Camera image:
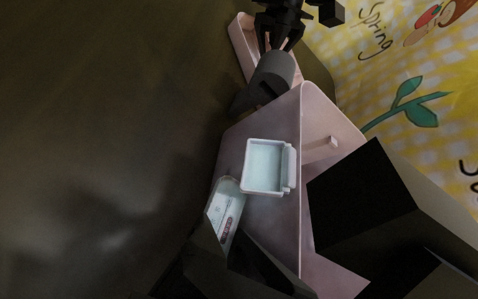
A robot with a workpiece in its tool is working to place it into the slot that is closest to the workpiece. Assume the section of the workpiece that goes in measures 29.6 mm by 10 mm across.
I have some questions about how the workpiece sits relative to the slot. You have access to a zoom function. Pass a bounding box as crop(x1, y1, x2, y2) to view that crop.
crop(120, 39, 380, 299)
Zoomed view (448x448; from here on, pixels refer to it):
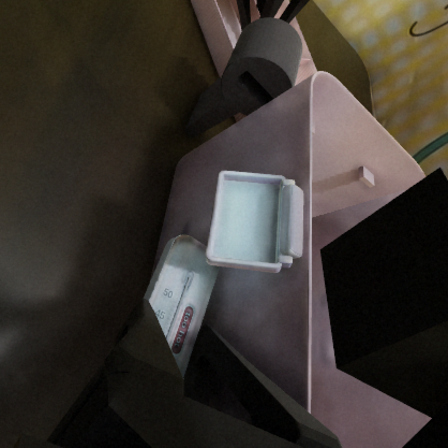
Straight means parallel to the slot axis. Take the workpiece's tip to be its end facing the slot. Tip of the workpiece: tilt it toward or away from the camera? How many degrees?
Away, 4°
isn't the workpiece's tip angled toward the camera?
yes
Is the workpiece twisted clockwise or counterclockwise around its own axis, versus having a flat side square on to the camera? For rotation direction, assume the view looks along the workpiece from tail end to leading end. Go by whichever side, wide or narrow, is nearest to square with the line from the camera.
clockwise
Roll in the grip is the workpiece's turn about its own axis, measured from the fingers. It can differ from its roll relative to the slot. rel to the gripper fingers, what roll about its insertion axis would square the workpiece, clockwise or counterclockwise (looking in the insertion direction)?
counterclockwise
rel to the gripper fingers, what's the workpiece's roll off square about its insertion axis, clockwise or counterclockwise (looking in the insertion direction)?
clockwise
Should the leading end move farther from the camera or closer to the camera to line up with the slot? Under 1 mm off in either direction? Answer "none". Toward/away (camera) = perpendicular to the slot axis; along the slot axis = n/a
closer
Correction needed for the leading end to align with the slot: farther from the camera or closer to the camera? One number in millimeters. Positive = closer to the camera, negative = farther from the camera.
4.9
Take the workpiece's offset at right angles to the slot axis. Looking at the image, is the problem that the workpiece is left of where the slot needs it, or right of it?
It's left of it.
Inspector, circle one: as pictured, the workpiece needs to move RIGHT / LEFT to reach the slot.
Right
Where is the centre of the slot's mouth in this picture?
x=255, y=89
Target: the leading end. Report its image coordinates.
x=197, y=244
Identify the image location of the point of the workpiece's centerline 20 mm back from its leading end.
x=183, y=279
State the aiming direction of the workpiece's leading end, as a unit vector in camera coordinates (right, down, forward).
[0.31, -0.78, 0.54]
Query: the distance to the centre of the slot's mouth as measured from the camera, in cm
27.9 cm
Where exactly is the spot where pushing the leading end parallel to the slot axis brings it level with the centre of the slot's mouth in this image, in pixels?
x=249, y=93
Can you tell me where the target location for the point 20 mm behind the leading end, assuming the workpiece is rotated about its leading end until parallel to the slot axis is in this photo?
x=184, y=279
